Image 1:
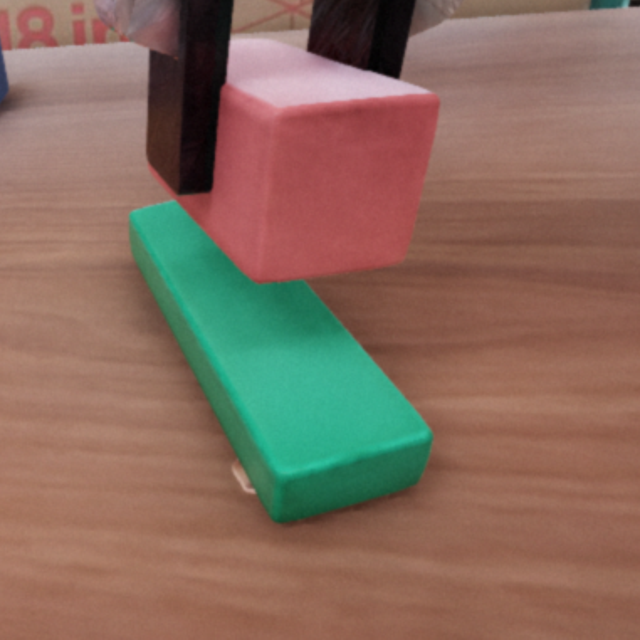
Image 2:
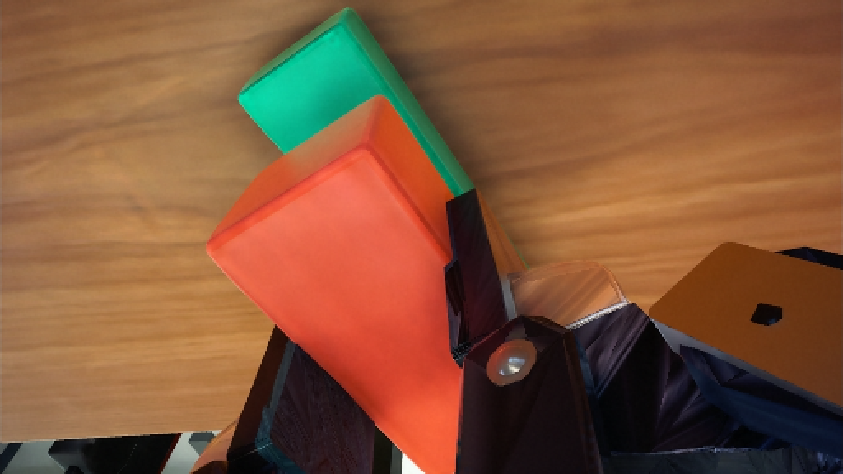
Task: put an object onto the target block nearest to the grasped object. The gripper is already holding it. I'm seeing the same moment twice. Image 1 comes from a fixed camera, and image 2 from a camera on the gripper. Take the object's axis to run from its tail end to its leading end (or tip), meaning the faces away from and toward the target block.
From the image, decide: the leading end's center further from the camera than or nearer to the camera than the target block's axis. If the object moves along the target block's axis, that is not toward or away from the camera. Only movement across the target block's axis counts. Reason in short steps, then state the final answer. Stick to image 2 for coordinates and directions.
Image 2: leading end at (409, 252), target block at (411, 222)
Image 1: leading end at (254, 211), target block at (245, 294)
Let g be the gap along the axis, d the offset away from image 2's camera, and s the offset to the right in image 2
s ≈ 0.1 mm
In image 2 it looks 6.1 mm out along the axis: 0.6 g + 0.8 d = 6.1
In image 1 it looks 17.2 mm out along the axis: 0.78 g - 0.61 d - 0.14 s = 17.2
Solving: g = 17.7 mm, d = -5.6 mm
Final answer: nearer
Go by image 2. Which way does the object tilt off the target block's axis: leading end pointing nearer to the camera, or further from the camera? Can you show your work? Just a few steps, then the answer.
Leading end at (409, 252)
20 mm back along its center line: (406, 312)
If it were straight, that would be at (402, 326)
The difference has a component of 13.5 px nearer to the camera
At about 3.94 px/mm, that's 13.5 / 3.94 = 3.4 mm
Its tail end leans asin(3.4 / 20) = 10° that way, so its leading end points further from the camera
Final answer: further
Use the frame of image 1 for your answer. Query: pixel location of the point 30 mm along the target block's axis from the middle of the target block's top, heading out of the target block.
(249, 171)
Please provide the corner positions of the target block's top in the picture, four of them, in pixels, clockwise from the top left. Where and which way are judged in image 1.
(125, 209), (226, 186), (442, 433), (278, 480)
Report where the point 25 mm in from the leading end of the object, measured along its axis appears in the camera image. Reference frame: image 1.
(266, 89)
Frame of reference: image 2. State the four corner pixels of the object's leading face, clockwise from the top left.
(257, 171), (382, 87), (538, 319), (428, 372)
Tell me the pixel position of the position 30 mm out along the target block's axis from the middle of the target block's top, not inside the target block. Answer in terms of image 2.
(403, 315)
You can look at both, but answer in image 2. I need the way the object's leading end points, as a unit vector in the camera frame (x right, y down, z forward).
[0.00, -0.48, 0.88]
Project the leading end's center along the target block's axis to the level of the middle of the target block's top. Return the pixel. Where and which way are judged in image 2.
(414, 202)
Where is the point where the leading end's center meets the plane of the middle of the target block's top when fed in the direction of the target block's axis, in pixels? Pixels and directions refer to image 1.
(252, 279)
